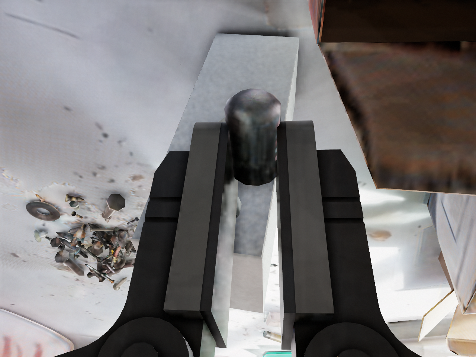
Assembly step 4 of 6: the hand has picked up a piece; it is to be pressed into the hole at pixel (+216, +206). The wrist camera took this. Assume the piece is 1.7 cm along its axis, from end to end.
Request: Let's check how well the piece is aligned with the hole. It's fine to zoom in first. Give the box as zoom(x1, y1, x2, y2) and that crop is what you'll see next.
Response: zoom(160, 70, 380, 290)
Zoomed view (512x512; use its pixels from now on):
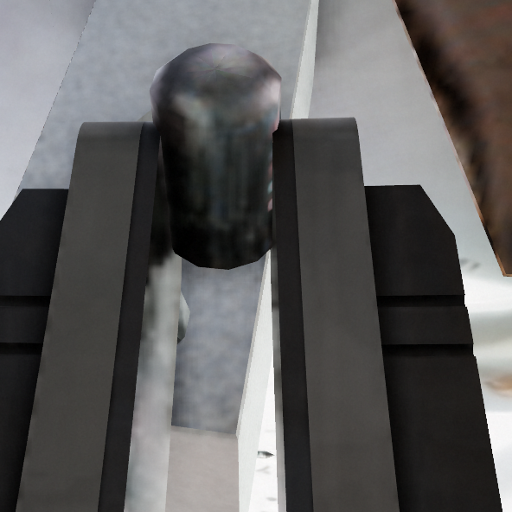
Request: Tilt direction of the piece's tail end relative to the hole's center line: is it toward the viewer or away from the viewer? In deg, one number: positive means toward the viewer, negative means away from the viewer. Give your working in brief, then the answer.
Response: Leading end at [222, 228]
10 mm back along its center line: [218, 141]
If it were straight, that would be at [220, 147]
The difference has a component of 5.9 px away from the viewer
At about 8.47 px/mm, that's 5.9 / 8.47 = 0.7 mm
Its tail end leans asin(0.7 / 10) = 4° that way, so its leading end points toward the viewer
Answer: -4
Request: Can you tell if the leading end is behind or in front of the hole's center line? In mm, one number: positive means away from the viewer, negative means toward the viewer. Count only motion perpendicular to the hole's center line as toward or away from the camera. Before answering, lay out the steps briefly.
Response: Leading end at [222, 228], hole at [130, 317]
Gap along the axis ≈ 17.1 mm
Pushed straight in, it lands at [226, 336]
Its miss has a component of 28.1 px toward the viewer
Scale that way ≈ 7.75 px/mm
Offset = 28.1 / 7.75 = 3.6 mm
Answer: -3.6
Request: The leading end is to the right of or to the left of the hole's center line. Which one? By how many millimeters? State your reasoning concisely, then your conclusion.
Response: Leading end at [222, 228], hole at [130, 317]
Gap along the axis ≈ 17.1 mm
Pushed straight in, it lands at [226, 336]
Its miss has a component of 92.8 px to the right
Scale that way ≈ 9.48 px/mm
Offset = 92.8 / 9.48 = 9.8 mm
Answer: right, 9.8 mm
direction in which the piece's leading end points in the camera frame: [0.07, 0.69, 0.72]
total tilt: 4°
